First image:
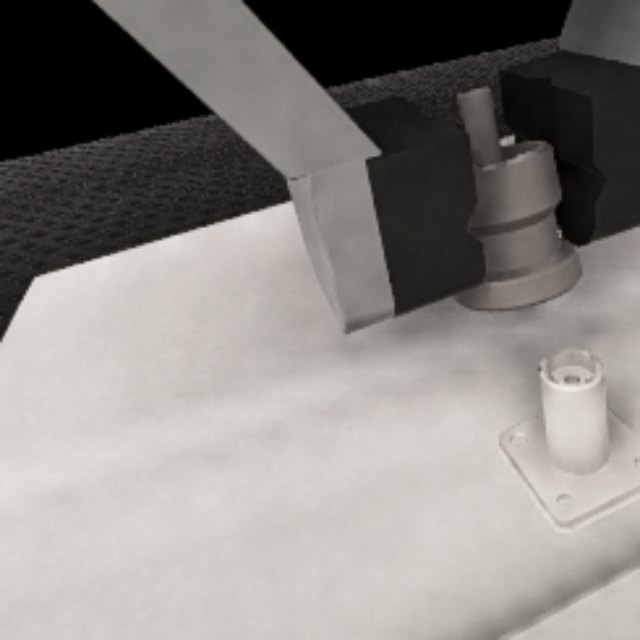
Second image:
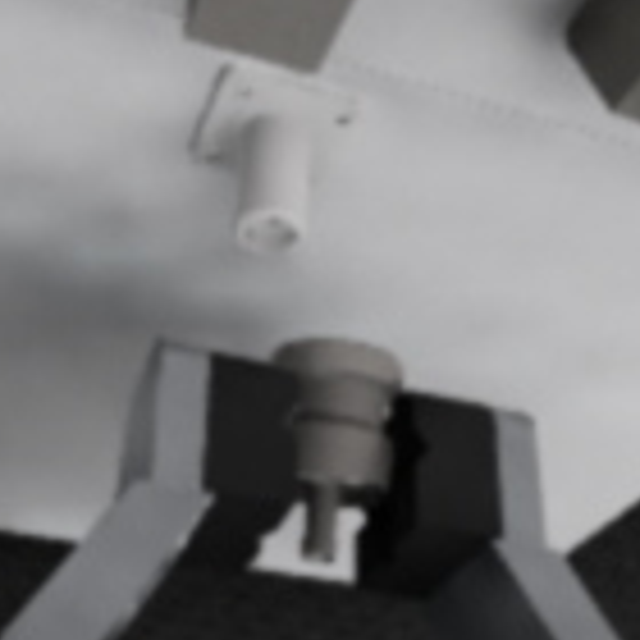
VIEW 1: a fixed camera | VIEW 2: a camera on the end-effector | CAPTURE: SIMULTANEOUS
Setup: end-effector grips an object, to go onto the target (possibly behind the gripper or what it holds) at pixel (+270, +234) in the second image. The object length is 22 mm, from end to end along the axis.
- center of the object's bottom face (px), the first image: (516, 285)
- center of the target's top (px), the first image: (570, 367)
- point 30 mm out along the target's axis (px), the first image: (552, 154)
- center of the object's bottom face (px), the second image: (337, 361)
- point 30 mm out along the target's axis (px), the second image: (257, 465)
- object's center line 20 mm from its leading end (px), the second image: (319, 540)
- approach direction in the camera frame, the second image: [0.00, -0.86, 0.51]
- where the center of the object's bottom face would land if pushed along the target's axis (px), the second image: (340, 235)
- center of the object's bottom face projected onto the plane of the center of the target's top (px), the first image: (531, 401)

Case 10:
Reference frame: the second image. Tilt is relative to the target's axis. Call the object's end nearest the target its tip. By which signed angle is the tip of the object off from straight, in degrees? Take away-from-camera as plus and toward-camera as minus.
-12°

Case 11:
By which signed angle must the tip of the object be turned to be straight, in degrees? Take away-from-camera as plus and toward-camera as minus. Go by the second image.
+12°

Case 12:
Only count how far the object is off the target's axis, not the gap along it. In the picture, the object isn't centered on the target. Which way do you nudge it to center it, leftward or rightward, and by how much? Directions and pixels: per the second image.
Leftward, 8 mm

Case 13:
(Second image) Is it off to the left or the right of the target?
right

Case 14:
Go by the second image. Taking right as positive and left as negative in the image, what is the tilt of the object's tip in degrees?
4°

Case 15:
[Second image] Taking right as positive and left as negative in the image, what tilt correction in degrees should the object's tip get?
-4°

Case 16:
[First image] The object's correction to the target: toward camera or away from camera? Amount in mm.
Away from camera, 6 mm.

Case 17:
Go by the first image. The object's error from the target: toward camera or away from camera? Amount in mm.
Toward camera, 6 mm.
